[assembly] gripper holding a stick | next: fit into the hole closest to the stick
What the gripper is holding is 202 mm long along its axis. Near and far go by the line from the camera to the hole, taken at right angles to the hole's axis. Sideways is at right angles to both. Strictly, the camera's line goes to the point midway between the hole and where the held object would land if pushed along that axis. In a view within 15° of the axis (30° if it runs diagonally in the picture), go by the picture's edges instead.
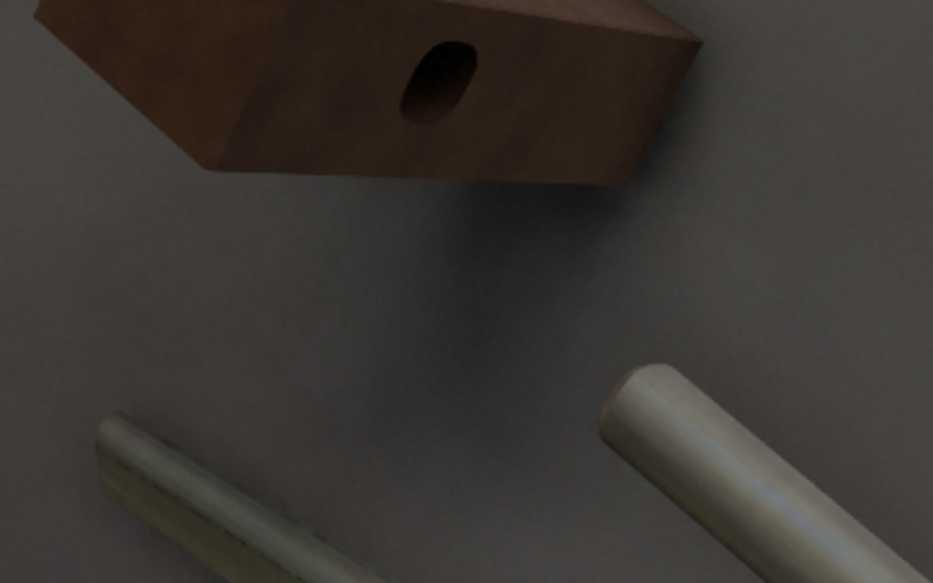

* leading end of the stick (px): (628, 396)
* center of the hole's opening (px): (439, 83)
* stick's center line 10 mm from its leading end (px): (734, 484)
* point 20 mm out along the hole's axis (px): (621, 222)
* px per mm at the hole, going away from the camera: 7.3
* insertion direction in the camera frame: [-0.67, -0.54, 0.52]
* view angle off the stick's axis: 66°
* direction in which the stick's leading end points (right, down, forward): [-0.66, -0.53, 0.53]
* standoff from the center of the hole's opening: 29.1 mm
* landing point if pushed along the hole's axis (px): (362, 174)
